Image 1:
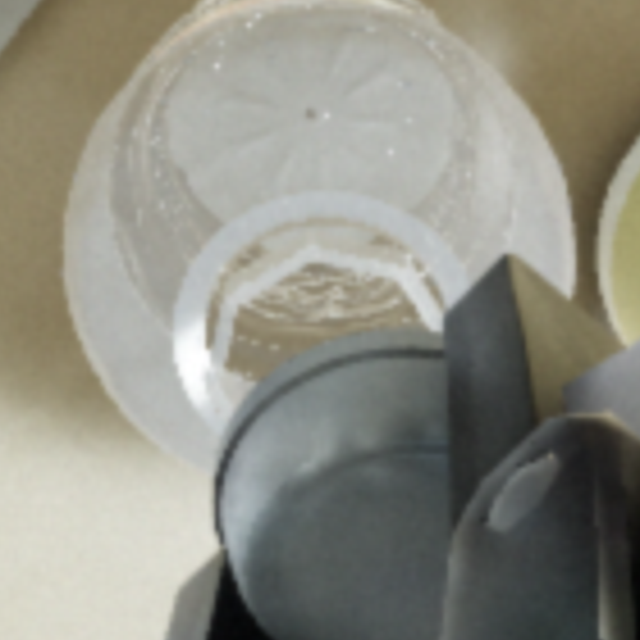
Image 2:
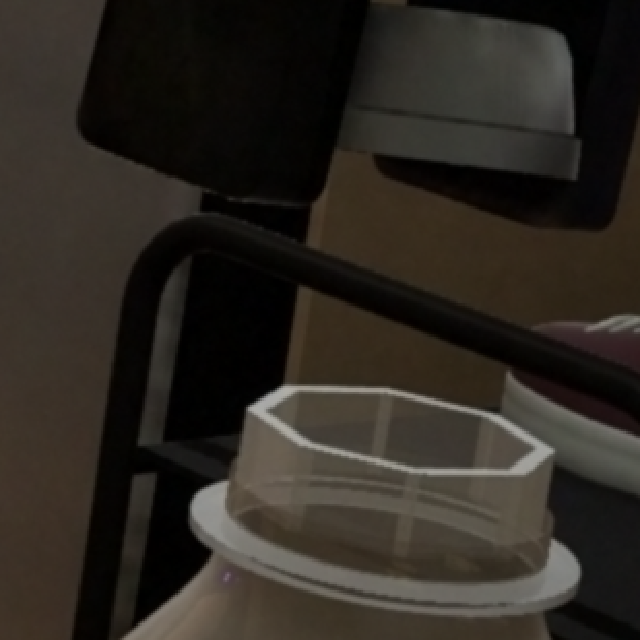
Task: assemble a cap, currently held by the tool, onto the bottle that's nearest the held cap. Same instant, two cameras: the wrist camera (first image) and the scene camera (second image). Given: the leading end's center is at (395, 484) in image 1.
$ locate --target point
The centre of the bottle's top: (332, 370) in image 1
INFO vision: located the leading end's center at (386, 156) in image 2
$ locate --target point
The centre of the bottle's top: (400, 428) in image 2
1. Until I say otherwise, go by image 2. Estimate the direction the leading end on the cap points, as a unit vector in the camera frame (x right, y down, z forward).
[-0.13, 0.99, 0.04]

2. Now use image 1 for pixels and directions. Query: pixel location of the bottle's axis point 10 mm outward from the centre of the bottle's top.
(334, 404)

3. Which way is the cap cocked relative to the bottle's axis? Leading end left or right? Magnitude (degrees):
1° left

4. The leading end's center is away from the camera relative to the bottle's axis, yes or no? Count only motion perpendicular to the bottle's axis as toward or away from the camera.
yes

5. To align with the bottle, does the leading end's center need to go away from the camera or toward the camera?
toward

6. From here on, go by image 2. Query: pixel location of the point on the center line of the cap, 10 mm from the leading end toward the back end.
(403, 32)

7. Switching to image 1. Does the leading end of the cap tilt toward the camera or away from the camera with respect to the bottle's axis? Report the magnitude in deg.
11° toward

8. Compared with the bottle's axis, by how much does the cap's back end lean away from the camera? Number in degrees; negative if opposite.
11

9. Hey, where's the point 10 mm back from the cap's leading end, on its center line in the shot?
(407, 557)

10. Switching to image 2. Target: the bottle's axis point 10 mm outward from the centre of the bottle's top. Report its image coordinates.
(420, 308)

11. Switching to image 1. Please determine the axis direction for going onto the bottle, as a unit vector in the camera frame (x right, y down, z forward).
[-0.08, -0.34, 0.94]

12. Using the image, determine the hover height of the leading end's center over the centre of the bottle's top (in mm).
21.1

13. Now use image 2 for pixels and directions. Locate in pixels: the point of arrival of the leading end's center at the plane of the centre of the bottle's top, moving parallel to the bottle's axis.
(345, 408)

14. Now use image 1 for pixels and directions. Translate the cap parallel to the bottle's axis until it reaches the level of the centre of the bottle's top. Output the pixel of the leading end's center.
(380, 400)

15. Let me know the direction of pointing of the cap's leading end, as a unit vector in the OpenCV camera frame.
[-0.11, -0.51, 0.85]

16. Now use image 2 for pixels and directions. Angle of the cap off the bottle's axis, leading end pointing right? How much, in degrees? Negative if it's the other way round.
2

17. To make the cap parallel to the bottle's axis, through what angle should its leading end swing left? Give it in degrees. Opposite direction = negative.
2
